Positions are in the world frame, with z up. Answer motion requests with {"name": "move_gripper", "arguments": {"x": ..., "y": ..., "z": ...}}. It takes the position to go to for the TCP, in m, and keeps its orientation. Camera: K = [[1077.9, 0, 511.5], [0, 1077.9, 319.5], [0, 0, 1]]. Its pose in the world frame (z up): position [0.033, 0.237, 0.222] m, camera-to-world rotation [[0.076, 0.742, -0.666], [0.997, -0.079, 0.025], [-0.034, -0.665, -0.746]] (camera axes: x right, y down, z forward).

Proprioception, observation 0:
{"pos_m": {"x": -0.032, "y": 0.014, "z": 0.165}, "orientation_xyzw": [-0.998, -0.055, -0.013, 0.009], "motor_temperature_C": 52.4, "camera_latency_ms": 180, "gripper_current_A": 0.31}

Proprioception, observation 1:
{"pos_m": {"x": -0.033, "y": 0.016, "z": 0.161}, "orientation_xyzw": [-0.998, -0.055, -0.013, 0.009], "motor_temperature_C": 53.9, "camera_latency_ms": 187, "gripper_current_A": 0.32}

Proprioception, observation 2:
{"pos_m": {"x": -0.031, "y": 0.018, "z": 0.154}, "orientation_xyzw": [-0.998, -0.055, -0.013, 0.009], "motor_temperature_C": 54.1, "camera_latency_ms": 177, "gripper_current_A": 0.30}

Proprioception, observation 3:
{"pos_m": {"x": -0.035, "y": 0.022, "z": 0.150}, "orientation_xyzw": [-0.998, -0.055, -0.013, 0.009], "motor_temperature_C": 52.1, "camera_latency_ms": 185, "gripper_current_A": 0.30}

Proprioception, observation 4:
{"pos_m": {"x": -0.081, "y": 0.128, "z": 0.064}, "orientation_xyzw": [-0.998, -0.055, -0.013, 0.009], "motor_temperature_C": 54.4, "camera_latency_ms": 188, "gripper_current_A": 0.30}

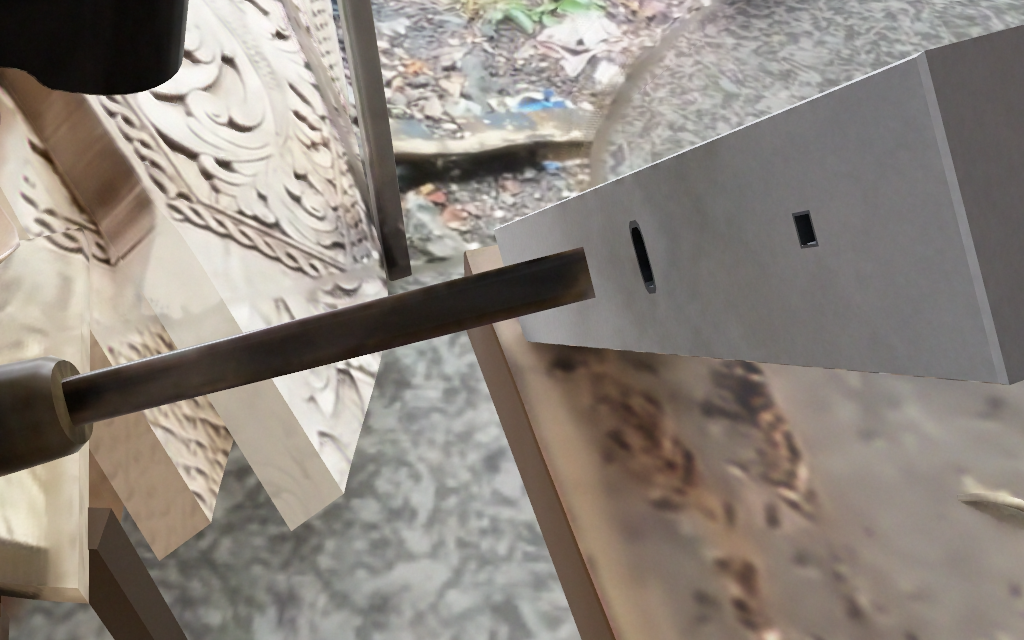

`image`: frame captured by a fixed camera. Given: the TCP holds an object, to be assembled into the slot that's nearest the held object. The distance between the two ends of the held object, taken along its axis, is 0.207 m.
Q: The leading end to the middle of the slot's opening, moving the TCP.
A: {"name": "move_gripper", "arguments": {"x": -0.084, "y": 0.137, "z": 0.064}}
